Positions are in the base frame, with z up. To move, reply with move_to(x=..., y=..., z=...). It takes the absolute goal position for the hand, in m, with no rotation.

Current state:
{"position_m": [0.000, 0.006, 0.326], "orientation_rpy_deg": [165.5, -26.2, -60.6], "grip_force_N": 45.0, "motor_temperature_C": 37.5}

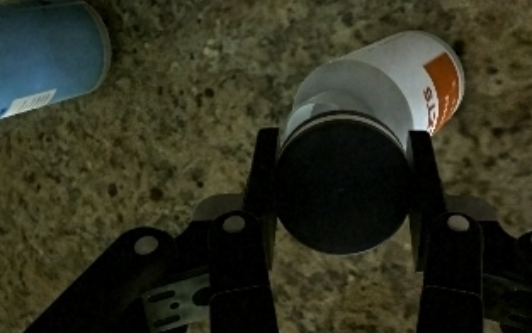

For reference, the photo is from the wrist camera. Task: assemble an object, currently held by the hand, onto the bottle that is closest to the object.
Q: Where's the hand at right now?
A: [0.000, 0.006, 0.326]
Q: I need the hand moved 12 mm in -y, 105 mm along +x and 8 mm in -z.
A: move_to(x=0.105, y=-0.006, z=0.318)
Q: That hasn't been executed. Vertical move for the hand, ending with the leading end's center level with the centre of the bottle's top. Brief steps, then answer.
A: Now at [0.000, 0.006, 0.326]
Move by [0.000, 0.000, -0.020]
x: 0.000 + 0.000 = 0.000
y: 0.006 + 0.000 = 0.006
z: 0.326 - 0.020 = 0.306
Final answer: move_to(x=0.000, y=0.006, z=0.306)
